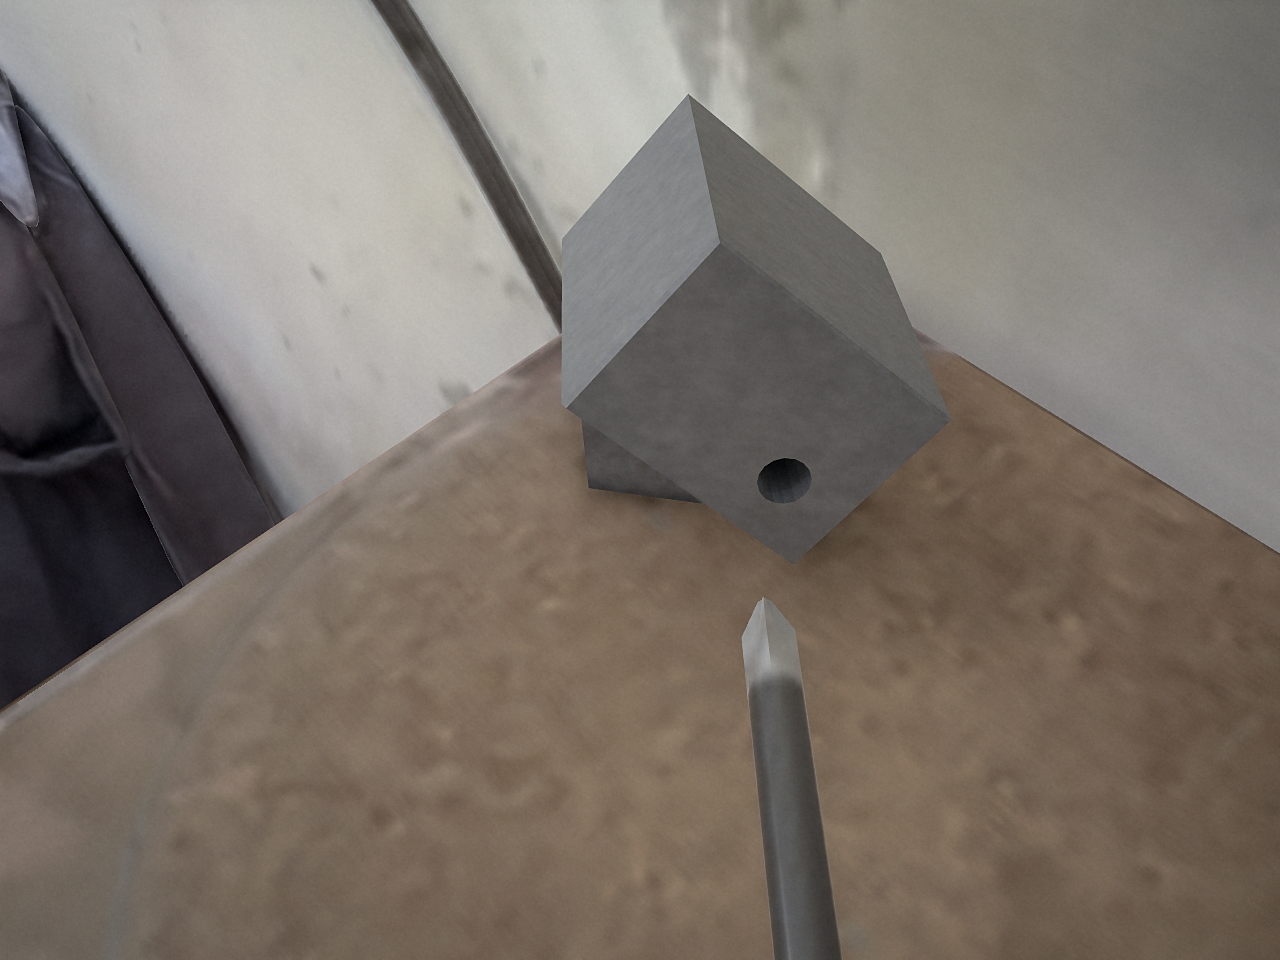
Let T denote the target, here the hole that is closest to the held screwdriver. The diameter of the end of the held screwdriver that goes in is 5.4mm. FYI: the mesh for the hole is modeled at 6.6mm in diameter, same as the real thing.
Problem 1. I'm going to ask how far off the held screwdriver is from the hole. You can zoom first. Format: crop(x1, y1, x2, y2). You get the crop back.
crop(510, 360, 1000, 850)
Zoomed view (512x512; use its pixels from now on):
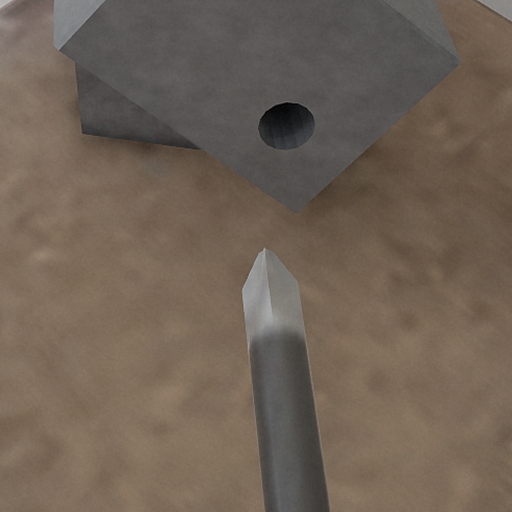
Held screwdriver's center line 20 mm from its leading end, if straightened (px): [291, 394]
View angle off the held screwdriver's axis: 41°

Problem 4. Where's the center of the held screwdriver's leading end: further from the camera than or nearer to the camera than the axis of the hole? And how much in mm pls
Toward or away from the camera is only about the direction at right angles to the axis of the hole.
4.5 mm nearer
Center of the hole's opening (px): [286, 126]
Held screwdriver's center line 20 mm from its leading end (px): [283, 401]
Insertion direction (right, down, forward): [-0.04, -0.55, 0.83]
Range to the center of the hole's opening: 17.5 cm

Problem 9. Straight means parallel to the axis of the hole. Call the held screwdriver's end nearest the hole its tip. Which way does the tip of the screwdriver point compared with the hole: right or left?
Right

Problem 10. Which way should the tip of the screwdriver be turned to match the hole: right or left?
Left

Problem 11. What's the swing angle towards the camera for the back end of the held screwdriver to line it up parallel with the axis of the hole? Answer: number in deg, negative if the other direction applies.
2

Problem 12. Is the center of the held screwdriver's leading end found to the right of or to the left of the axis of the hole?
Left

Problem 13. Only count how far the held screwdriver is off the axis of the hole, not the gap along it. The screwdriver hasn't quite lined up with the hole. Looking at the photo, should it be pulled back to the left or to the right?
It should be pulled back to the right.
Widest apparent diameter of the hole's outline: 58 px
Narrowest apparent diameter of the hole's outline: 46 px
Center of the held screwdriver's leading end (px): [265, 251]
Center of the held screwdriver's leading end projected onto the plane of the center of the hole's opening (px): [238, 102]
